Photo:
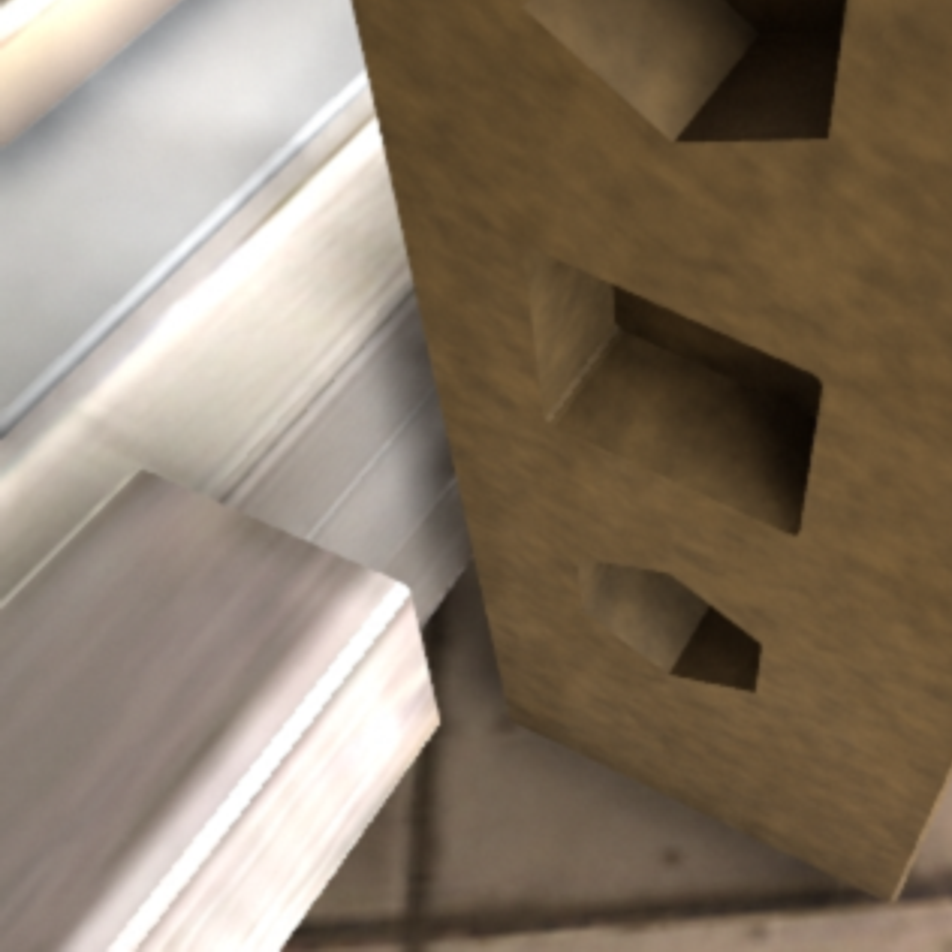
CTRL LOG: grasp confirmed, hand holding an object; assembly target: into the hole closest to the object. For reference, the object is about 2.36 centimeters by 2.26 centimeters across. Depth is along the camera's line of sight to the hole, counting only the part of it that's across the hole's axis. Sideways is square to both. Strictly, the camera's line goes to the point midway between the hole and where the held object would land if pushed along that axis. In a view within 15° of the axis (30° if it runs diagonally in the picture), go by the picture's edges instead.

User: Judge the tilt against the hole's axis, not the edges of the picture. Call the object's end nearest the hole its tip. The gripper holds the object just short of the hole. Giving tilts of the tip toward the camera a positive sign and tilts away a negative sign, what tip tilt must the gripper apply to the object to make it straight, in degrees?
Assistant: +4°
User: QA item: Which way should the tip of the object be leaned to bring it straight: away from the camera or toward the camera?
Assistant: The tip should be leaned 4° toward the camera.
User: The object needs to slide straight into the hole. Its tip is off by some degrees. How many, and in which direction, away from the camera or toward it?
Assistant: 4 degrees, away from the camera.
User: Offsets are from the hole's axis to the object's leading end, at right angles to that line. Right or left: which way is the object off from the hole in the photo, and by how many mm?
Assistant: Left, 15.1 mm
